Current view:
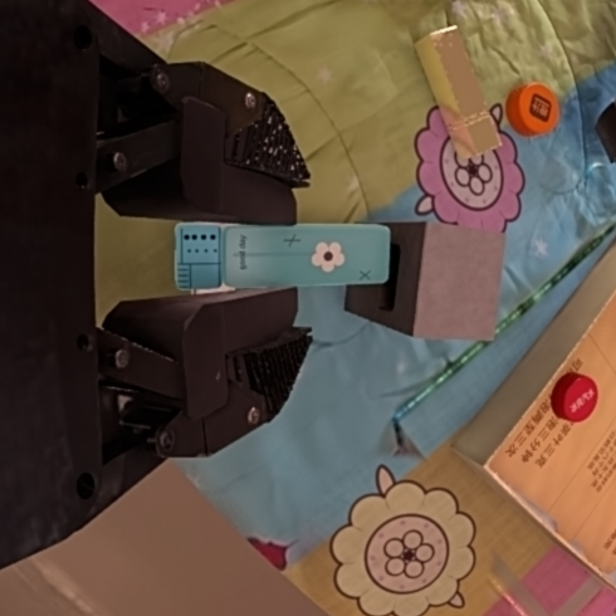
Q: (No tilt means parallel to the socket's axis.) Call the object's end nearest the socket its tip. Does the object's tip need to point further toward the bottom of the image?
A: Yes
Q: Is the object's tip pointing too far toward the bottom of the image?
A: No
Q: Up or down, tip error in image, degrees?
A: Up 7°
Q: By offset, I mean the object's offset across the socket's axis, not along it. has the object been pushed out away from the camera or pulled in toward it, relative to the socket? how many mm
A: pulled in toward the camera, 2.6 mm
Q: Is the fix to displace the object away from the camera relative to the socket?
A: Yes
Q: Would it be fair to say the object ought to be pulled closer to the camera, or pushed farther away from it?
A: pushed
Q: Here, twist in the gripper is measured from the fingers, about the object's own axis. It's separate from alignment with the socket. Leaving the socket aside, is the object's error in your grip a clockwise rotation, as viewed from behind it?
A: Yes
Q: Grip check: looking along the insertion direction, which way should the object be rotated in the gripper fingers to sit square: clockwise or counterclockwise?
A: Counterclockwise
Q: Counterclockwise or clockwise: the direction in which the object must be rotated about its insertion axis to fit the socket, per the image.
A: counterclockwise
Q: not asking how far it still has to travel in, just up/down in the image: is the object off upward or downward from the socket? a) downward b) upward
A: b
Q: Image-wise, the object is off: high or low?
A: High
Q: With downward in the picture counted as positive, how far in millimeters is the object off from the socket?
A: -9.4 mm
